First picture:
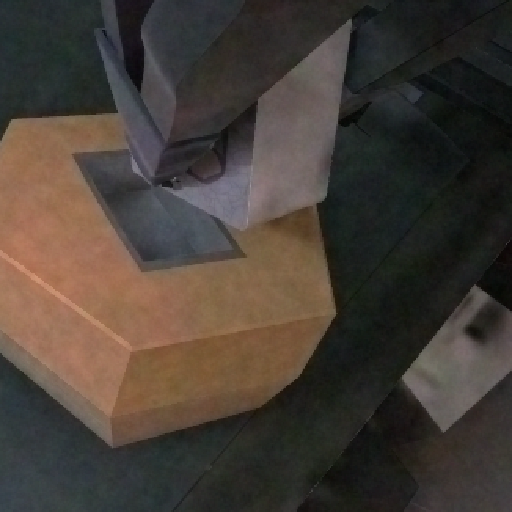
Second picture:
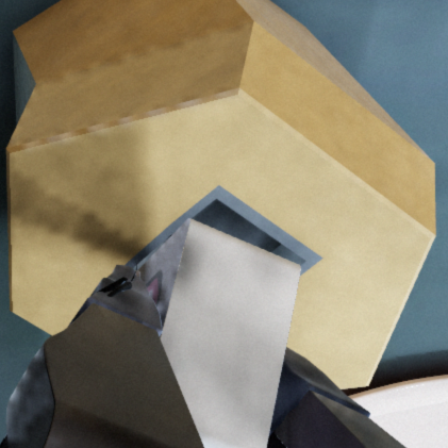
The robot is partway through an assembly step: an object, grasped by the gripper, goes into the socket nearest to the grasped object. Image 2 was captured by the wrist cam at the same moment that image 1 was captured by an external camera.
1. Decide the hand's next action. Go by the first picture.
Swing the object's rear end 14° to the right and 8° toward the viewer, pivoting on its leading end. Roll it 10° clockwise, as seen from its rear end. Shift the object 13 mm to the left and 6 mm away from the viewer. Then guide it straight in.
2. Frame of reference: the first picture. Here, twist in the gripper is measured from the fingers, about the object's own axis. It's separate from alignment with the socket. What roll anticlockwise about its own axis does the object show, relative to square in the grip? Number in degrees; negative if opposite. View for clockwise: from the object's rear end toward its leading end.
7
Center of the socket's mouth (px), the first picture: (152, 201)
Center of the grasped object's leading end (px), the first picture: (221, 186)
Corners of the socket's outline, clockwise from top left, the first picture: (79, 159), (161, 152), (235, 248), (141, 262)
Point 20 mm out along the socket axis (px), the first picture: (173, 129)
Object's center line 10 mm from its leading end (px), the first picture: (224, 142)
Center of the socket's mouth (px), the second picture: (201, 278)
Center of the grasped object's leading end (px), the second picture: (203, 277)
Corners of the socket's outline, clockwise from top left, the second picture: (103, 293), (214, 197), (308, 262), (190, 347)
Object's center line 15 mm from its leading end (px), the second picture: (185, 350)
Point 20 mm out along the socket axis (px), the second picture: (185, 353)
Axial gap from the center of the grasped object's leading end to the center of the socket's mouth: 13 mm
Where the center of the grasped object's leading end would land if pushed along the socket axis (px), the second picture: (213, 227)
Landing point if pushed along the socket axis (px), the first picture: (204, 233)
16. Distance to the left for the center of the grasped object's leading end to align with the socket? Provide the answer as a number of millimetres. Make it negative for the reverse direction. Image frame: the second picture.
0
